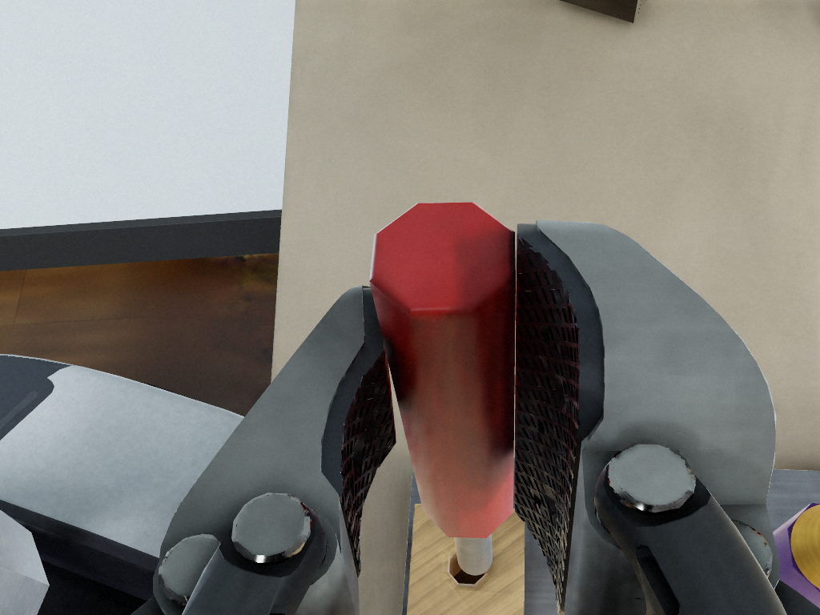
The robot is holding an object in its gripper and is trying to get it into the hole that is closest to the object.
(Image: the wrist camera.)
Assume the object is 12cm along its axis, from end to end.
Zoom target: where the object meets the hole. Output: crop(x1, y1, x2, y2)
crop(400, 465, 550, 615)
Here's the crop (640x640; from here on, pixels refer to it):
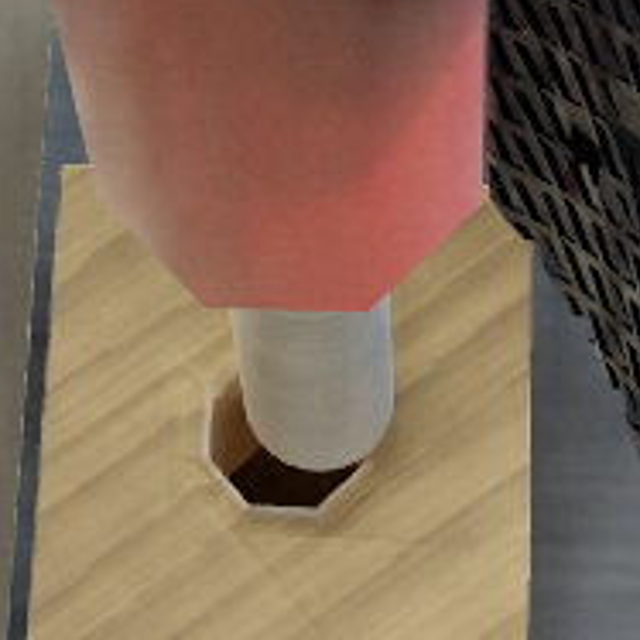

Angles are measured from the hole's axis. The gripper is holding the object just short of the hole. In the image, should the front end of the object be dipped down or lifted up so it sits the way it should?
up

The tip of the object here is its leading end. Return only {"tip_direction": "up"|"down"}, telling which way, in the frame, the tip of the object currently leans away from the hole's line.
{"tip_direction": "down"}

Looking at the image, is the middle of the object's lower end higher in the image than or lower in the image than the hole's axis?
lower
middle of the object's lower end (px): (319, 398)
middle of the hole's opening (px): (284, 417)
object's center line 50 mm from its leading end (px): (281, 47)
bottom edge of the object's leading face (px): (321, 474)
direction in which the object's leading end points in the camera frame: [0.10, 0.57, 0.82]
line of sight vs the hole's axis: 11 degrees

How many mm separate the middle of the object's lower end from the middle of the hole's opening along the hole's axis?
Unclear when looking along the axis: probably 2 to 26 mm. A side view would settle it.
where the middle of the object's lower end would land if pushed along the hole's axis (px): (325, 456)
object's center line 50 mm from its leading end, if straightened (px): (295, 174)
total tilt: 7 degrees
